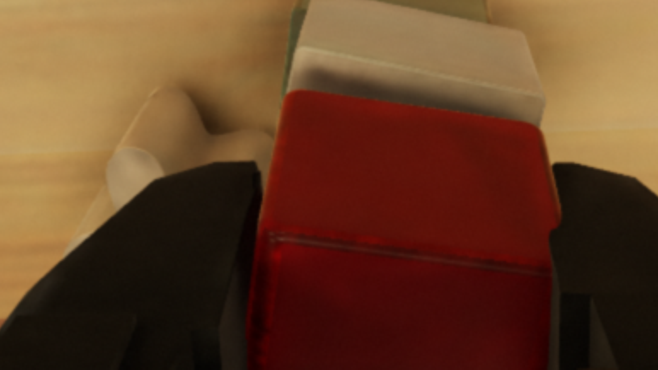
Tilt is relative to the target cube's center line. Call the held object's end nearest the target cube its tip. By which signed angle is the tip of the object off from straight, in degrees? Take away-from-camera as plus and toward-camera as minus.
-8°

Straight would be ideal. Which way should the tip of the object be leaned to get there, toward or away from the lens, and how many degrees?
Away from the lens, 8°

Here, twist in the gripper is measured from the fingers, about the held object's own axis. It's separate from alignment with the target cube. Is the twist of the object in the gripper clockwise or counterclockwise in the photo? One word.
clockwise

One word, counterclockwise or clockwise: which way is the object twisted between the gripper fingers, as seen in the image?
clockwise

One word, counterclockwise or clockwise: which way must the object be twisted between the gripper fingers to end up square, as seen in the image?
counterclockwise

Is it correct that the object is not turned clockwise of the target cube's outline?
Yes

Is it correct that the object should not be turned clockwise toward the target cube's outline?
No

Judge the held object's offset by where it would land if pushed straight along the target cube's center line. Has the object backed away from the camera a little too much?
Yes
